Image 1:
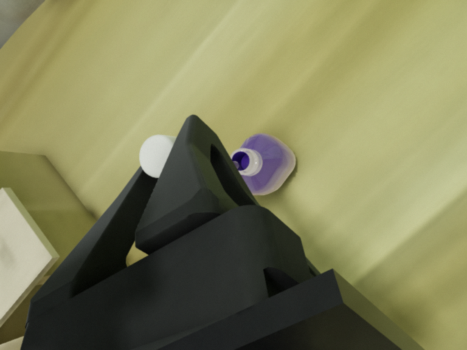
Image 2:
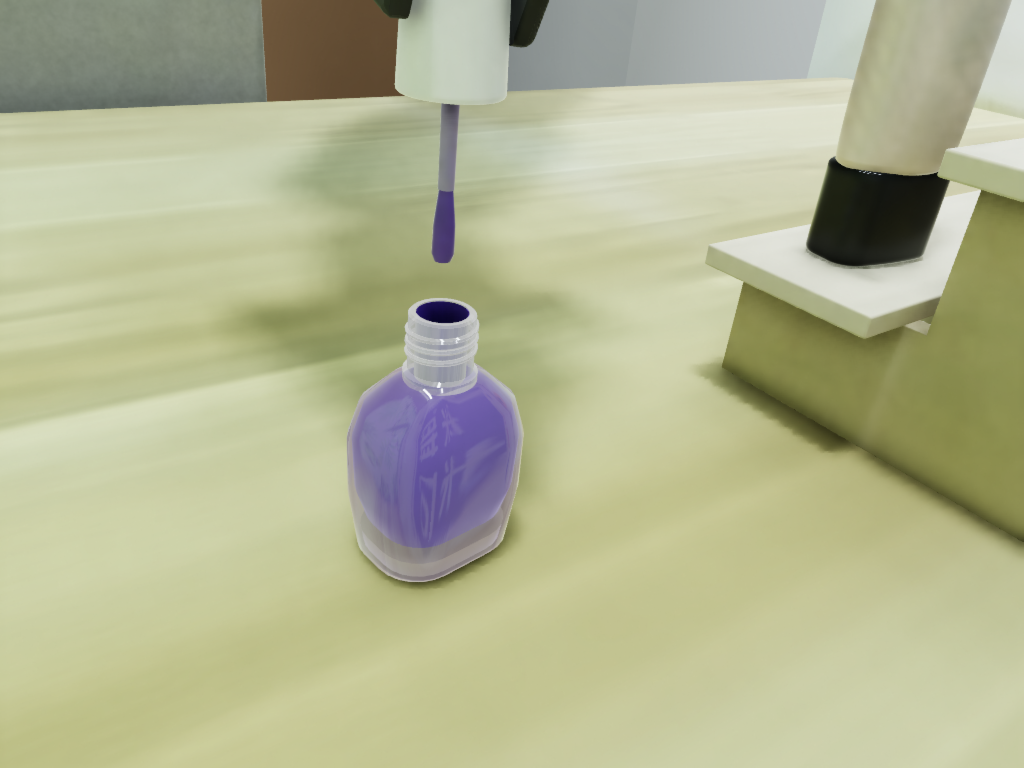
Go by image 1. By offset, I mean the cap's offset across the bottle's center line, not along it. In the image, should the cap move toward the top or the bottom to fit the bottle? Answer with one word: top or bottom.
top
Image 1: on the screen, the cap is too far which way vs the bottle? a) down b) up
a
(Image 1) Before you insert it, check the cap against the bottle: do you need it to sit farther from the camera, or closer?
Farther
